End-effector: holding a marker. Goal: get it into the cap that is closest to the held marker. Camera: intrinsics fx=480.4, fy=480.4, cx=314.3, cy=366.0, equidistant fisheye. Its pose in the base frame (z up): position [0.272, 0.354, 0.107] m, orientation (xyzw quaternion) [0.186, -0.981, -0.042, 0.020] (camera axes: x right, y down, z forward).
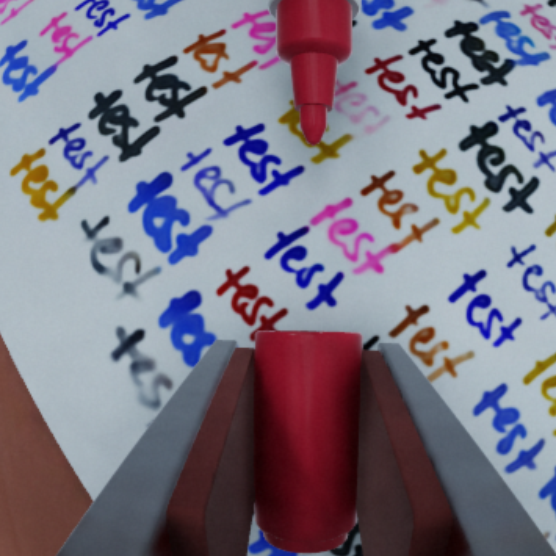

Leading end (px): [313, 146]
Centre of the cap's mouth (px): [308, 331]
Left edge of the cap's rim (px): [262, 330]
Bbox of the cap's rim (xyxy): [262, 330, 354, 332]
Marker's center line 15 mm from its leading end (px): [313, 65]
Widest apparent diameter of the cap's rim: 92 px
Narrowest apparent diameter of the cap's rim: 1 px
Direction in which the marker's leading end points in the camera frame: [-0.01, 0.98, 0.22]
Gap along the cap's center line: 31.2 mm
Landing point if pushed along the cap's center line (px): [309, 331]
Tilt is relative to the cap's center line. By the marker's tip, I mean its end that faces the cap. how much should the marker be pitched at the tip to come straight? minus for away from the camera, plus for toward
+8°
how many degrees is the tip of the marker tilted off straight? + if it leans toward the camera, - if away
-8°
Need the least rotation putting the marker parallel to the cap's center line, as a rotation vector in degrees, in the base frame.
[7, 3, -1]
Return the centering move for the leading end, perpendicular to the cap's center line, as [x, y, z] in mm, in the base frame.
[0.2, 0.0, 4.2]
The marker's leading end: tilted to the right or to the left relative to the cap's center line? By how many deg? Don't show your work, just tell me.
Right, 1°
